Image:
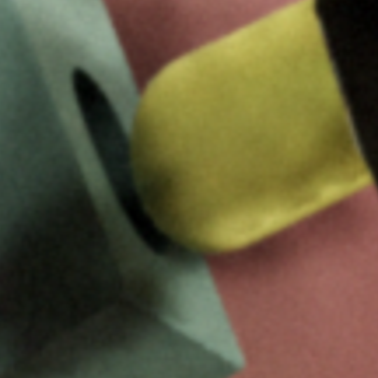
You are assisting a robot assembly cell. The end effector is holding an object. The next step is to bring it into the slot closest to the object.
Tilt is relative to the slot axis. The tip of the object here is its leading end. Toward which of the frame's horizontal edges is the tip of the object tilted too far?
Toward the top edge
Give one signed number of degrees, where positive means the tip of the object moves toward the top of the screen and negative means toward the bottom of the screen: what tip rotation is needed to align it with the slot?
-7
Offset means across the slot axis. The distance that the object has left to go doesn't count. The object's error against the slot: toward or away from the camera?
Toward
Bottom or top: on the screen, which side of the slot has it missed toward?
bottom
